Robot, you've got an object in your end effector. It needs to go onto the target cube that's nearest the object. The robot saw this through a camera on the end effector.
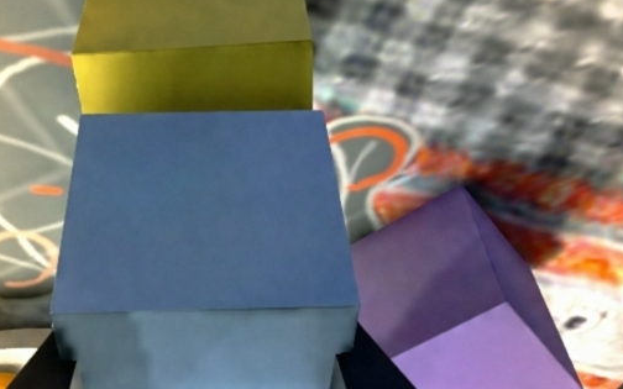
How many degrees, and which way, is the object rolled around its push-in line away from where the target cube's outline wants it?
4° clockwise.
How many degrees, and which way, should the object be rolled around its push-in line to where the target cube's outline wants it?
4° counterclockwise.
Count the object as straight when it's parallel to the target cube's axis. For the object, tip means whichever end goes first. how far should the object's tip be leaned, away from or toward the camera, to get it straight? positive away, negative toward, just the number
+6°
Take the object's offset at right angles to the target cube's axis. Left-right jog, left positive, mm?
1.0 mm
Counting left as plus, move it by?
1.0 mm
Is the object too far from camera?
Yes
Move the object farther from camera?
No
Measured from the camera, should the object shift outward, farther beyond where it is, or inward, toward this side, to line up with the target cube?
Inward
